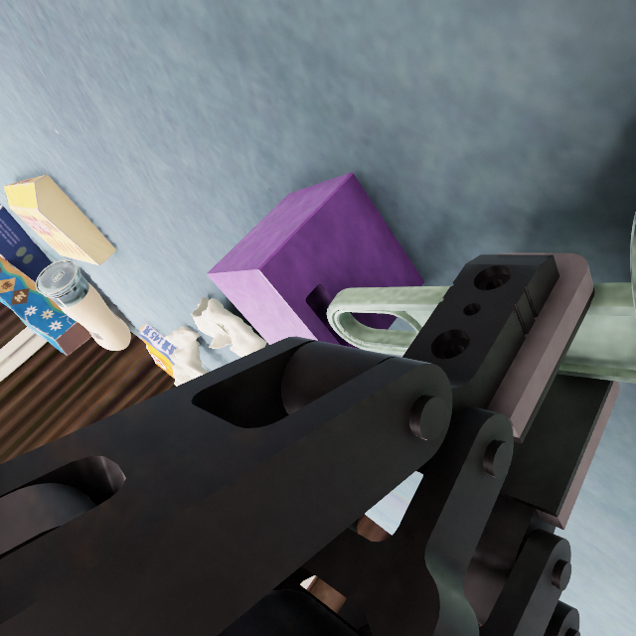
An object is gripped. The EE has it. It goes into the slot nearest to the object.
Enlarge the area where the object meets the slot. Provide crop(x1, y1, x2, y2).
crop(300, 270, 470, 440)
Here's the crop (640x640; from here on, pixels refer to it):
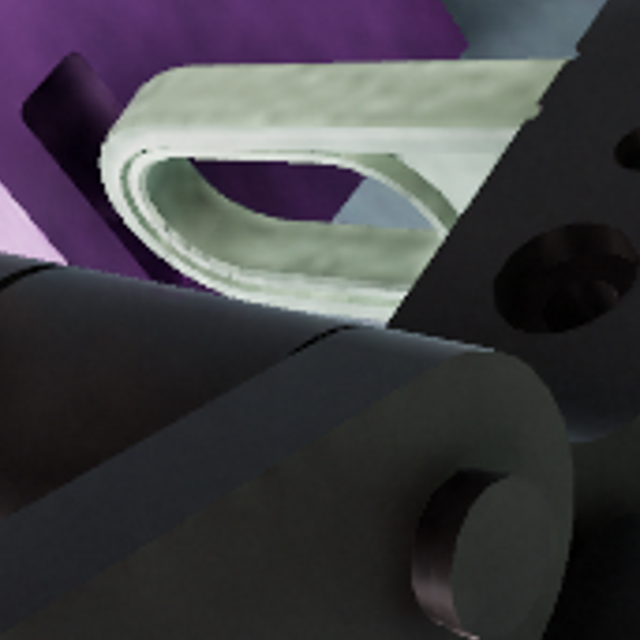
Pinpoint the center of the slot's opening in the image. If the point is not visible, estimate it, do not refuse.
(123, 177)
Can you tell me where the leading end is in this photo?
(134, 183)
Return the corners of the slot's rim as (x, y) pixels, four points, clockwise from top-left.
(74, 45), (224, 237), (170, 303), (15, 111)
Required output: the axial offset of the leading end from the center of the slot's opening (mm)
1.4
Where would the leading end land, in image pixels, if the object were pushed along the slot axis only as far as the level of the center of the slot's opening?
(124, 183)
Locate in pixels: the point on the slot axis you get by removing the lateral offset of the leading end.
(134, 177)
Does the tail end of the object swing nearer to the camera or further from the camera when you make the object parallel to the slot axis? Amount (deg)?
12° nearer
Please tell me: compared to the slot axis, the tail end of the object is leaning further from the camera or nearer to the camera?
Further
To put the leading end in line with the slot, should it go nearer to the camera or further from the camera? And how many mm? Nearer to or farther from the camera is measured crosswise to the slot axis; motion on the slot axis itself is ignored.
0.1 mm nearer
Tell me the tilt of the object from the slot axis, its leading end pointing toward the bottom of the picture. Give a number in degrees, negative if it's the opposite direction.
1
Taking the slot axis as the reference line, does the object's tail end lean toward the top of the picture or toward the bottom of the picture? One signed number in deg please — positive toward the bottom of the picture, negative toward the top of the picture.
-1
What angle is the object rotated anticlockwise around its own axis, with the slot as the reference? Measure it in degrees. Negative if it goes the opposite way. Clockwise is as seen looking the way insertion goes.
1
